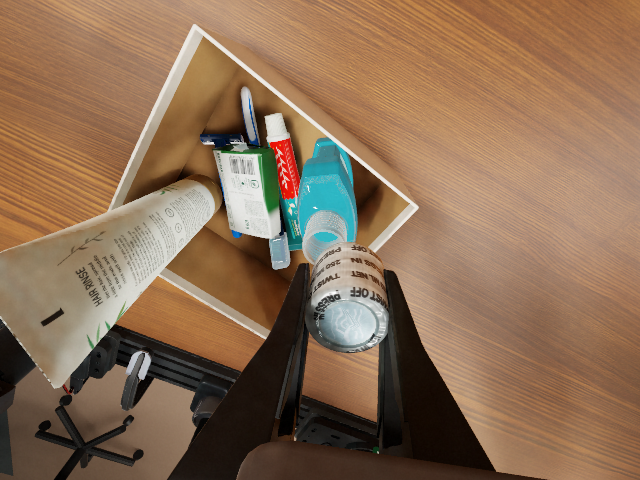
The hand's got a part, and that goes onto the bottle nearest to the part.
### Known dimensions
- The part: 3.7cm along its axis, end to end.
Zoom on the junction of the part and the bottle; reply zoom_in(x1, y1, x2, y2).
zoom_in(270, 220, 420, 370)
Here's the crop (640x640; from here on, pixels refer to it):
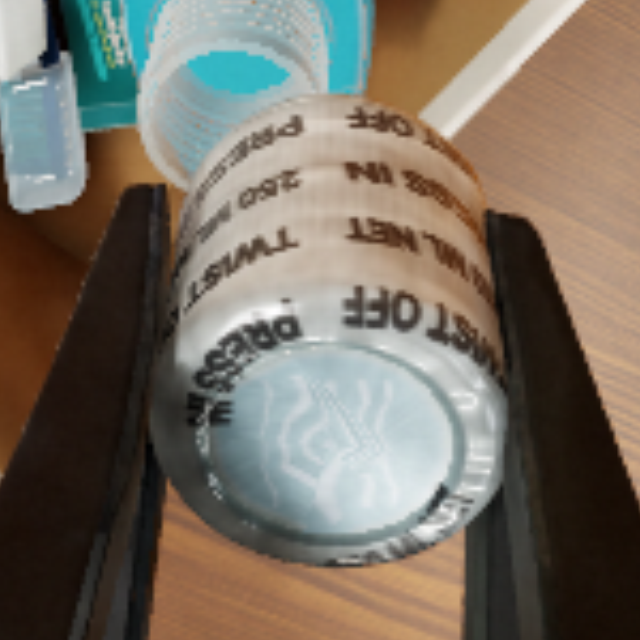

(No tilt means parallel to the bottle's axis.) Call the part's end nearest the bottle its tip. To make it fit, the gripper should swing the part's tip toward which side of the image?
Left

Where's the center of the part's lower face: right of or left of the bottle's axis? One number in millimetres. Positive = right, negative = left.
+12.6

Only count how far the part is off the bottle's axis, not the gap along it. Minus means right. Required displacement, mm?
12.6 mm

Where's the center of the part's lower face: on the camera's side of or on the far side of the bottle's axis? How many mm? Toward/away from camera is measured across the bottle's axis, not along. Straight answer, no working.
Camera's side, 2.1 mm

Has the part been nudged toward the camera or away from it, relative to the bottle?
Toward it

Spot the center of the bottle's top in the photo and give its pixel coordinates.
(230, 124)

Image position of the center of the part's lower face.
(333, 212)

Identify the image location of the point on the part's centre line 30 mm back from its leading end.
(329, 395)

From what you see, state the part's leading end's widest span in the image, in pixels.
285 px

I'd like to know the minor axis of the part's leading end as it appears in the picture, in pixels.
238 px

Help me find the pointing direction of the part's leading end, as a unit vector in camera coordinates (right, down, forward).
[0.10, -0.45, 0.89]

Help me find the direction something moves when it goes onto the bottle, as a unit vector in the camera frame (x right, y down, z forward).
[0.07, -0.45, 0.89]

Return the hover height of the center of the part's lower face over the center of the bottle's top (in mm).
22.8 mm

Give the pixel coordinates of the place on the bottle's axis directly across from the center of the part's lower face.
(218, 222)

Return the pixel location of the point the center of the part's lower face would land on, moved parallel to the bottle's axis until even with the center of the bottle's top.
(331, 114)

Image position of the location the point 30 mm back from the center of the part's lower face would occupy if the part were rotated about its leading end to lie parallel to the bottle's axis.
(338, 393)
